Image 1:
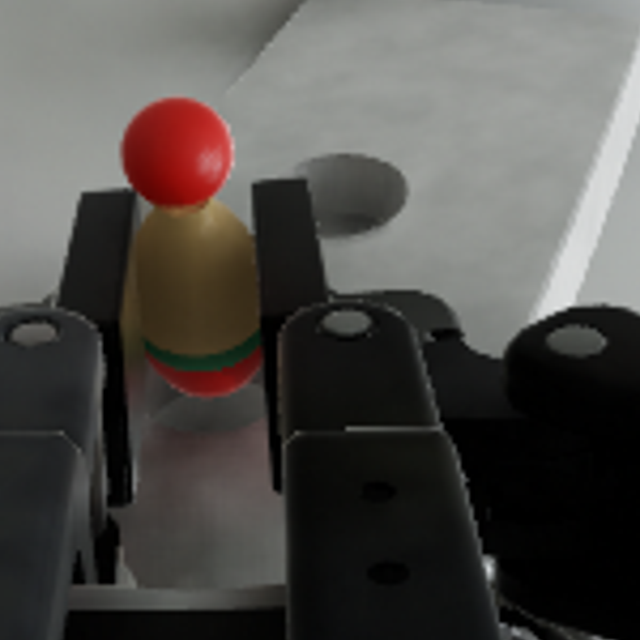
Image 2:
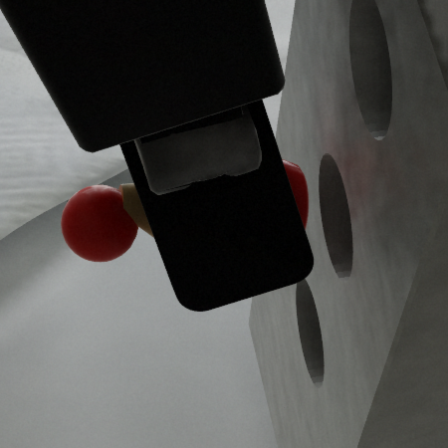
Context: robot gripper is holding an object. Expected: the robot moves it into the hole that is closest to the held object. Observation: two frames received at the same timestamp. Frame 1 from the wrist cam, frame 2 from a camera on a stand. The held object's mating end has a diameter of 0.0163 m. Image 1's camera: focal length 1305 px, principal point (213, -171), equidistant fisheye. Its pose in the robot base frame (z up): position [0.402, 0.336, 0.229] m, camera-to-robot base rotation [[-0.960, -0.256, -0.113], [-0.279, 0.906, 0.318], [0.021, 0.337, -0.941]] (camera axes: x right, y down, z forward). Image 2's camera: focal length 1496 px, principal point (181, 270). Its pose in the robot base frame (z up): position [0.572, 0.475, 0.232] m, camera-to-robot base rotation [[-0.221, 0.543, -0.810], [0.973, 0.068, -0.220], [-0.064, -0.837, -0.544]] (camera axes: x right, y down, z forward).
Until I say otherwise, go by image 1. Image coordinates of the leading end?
(210, 359)
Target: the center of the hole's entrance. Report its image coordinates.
(214, 373)
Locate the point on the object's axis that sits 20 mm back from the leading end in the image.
(192, 250)
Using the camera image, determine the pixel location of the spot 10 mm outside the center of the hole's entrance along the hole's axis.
(204, 315)
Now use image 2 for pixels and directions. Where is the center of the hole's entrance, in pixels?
(335, 217)
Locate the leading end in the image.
(299, 203)
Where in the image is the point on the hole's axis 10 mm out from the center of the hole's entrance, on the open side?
(274, 226)
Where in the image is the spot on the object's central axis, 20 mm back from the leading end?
(176, 204)
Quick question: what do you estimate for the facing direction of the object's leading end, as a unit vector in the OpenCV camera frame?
[0.98, -0.01, 0.19]
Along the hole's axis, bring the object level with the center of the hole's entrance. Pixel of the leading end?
(334, 198)
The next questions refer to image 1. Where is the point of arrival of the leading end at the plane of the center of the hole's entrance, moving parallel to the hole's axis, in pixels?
(216, 392)
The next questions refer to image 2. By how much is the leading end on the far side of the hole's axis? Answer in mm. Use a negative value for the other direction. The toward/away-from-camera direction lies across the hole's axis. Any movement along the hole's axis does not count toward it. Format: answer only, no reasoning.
-1.6
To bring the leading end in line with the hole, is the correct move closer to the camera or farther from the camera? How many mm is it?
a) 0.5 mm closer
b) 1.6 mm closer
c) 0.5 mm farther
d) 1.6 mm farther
d
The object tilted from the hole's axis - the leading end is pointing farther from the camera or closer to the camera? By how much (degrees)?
4.1 degrees farther
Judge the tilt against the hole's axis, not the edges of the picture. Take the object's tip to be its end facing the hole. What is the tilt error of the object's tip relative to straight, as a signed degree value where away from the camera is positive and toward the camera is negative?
+4.1°
